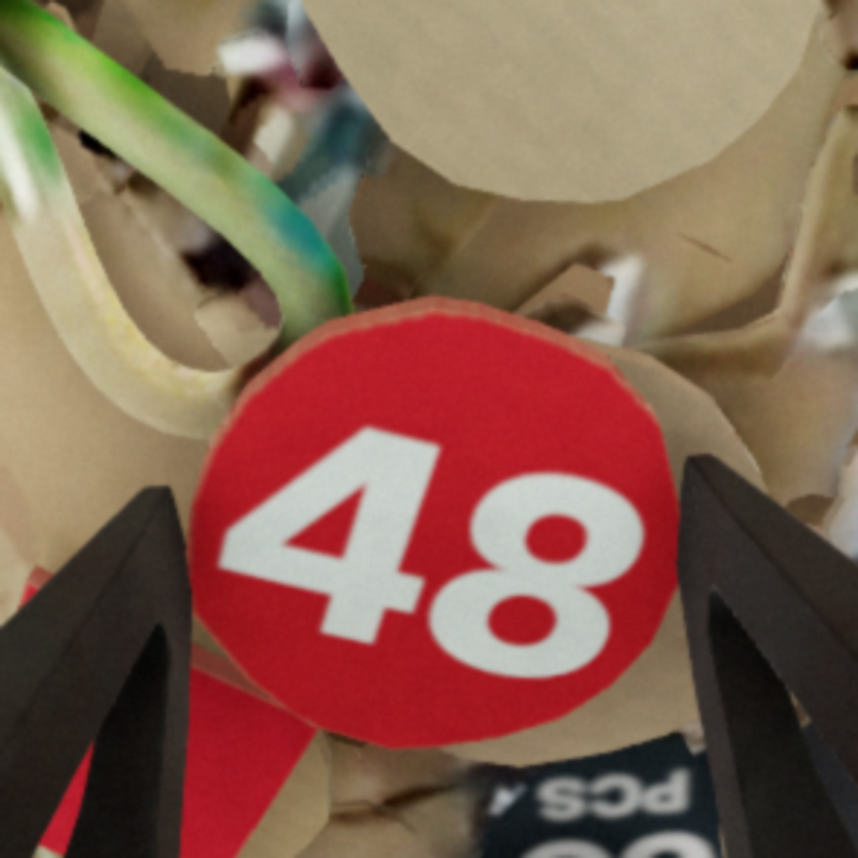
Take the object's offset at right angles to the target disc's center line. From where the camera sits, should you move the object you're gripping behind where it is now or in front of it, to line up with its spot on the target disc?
Behind
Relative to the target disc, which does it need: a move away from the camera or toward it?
away
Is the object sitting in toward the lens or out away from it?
in
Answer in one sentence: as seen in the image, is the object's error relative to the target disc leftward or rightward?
Its error is leftward.
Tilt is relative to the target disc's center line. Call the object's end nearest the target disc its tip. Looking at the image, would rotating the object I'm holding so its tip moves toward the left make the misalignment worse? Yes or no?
Yes
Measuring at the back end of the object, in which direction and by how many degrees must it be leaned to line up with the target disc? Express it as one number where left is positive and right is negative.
+6°
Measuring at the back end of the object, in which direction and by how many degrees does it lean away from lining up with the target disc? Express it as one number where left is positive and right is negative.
-6°
